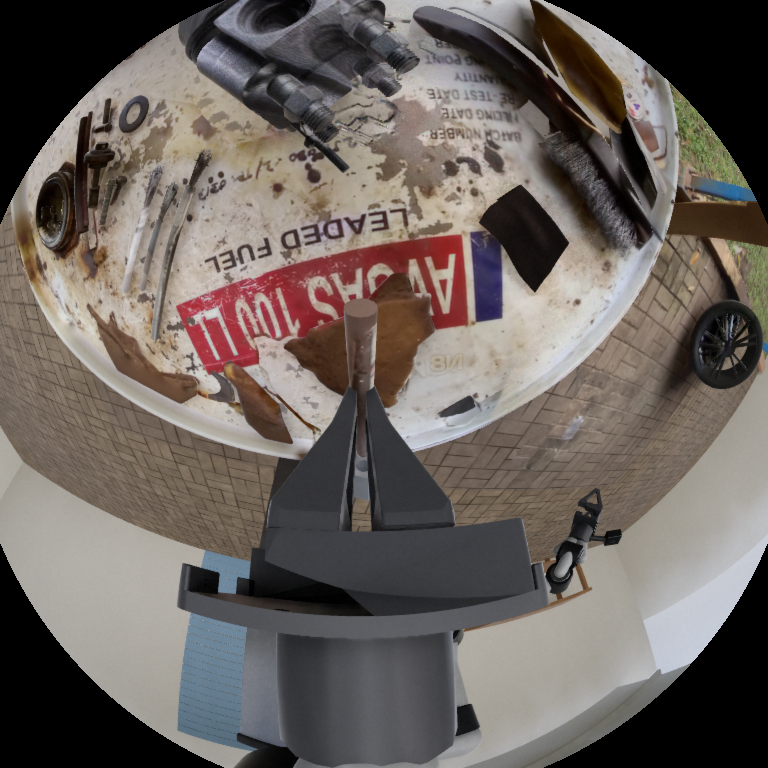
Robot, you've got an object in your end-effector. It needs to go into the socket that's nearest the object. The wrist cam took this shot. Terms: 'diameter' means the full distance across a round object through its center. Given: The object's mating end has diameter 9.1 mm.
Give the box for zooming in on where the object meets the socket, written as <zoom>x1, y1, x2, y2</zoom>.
<zoom>300, 400, 400, 500</zoom>
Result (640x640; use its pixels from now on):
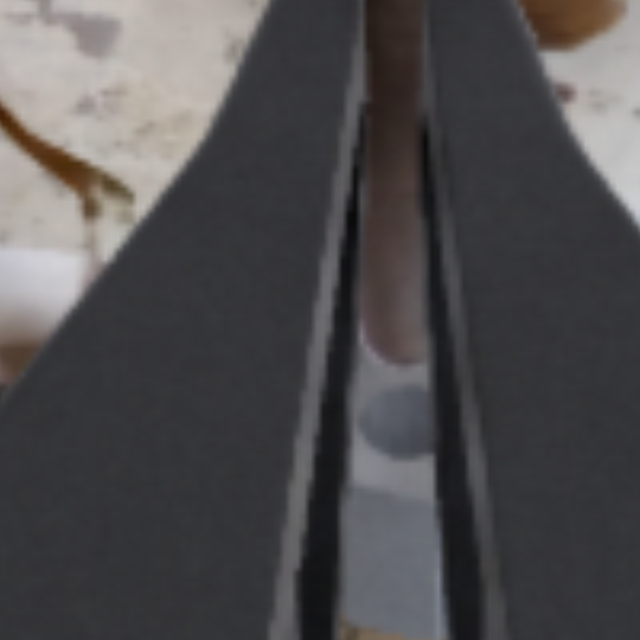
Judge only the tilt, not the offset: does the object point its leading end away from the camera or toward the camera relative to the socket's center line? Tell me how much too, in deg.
away, 14 degrees
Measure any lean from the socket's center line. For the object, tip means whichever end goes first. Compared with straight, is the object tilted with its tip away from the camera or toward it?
It's tilted with its tip away from the camera.
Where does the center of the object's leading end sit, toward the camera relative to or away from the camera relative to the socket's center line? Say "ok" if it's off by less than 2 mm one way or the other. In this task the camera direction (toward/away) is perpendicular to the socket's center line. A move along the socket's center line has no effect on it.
ok
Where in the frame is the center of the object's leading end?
(403, 334)
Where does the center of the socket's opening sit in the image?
(407, 421)
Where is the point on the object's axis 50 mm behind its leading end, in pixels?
(396, 41)
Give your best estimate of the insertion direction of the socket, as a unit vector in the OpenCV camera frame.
[-0.03, 0.81, 0.58]
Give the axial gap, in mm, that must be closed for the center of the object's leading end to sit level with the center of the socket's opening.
13.9 mm
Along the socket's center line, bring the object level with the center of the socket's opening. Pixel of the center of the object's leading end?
(406, 419)
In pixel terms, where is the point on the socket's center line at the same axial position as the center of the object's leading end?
(404, 336)
